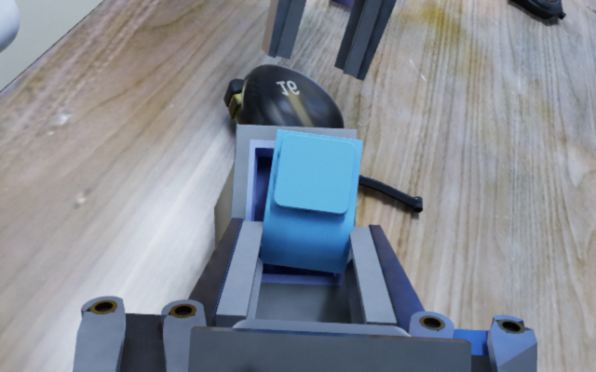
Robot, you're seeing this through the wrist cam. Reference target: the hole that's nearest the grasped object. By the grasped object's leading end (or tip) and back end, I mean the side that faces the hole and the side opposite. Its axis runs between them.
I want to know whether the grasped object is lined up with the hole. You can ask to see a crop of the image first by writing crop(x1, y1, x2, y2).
crop(200, 100, 410, 310)
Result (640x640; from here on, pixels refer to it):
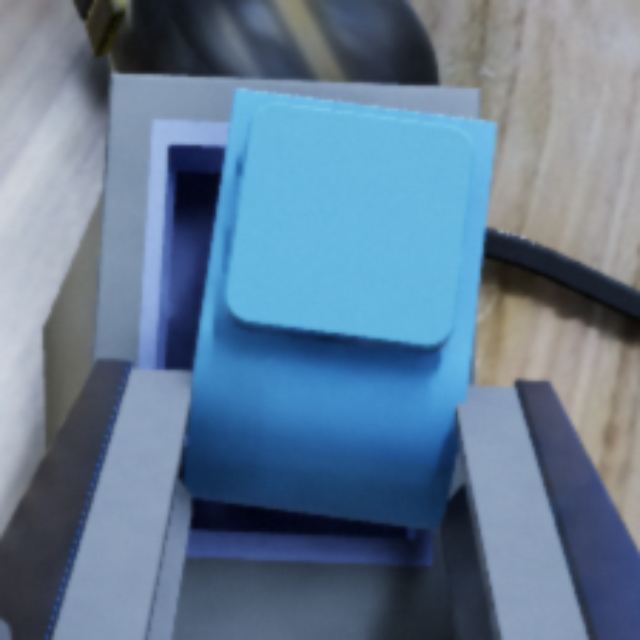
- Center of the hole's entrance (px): [289, 336]
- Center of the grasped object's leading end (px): [335, 327]
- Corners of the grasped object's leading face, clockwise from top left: [239, 135], [477, 166], [436, 531], [185, 497]
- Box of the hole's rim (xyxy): [145, 144, 425, 539]
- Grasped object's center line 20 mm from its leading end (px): [340, 296]
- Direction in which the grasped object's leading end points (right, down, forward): [-0.01, 0.22, 0.98]
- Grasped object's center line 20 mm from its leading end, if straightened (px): [340, 301]
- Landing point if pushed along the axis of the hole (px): [335, 328]

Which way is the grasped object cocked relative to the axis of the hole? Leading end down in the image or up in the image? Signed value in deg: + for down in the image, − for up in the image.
1

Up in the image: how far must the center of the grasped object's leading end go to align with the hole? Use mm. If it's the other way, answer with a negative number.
-1.1

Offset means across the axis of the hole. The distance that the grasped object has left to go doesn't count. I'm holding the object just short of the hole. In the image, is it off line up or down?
up

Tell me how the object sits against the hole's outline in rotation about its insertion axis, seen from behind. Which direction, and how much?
Clockwise, 5 degrees

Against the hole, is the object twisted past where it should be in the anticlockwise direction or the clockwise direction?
clockwise

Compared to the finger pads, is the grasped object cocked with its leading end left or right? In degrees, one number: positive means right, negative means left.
0

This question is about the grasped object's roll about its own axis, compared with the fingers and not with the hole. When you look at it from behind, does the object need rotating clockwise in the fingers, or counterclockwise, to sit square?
counterclockwise
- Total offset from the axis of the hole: 6.0 mm
